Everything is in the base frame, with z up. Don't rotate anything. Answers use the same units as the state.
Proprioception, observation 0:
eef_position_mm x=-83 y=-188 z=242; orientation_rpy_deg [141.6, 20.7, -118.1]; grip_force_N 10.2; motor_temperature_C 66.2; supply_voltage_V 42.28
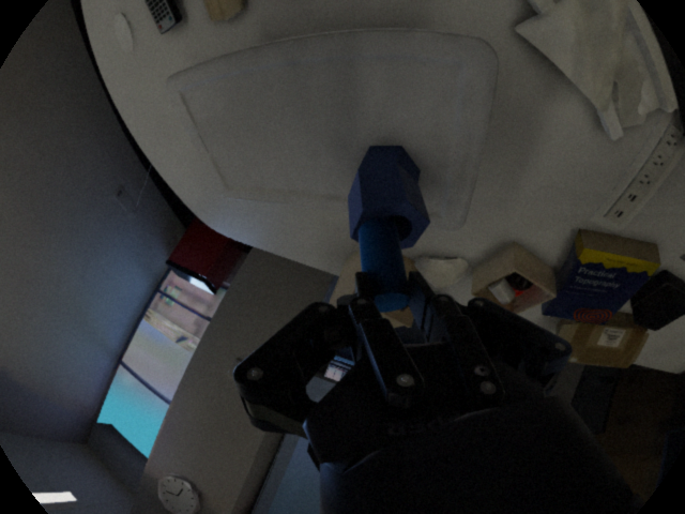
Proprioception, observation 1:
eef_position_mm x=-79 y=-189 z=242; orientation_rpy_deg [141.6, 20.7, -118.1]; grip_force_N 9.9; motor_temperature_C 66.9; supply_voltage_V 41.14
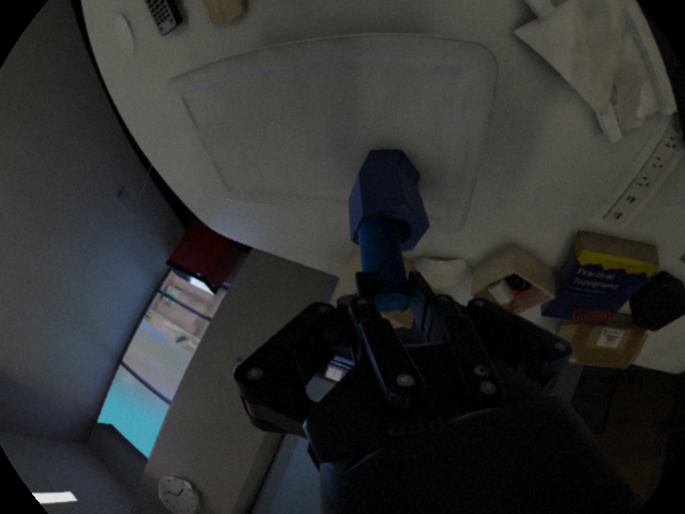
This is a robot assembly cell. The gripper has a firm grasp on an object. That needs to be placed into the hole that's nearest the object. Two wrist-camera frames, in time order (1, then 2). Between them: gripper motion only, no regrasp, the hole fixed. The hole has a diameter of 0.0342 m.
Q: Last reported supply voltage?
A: 41.14 V
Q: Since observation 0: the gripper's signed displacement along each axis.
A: x=4 y=-1 z=0
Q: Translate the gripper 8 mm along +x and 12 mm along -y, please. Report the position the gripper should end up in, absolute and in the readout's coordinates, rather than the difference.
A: x=-71 y=-201 z=242
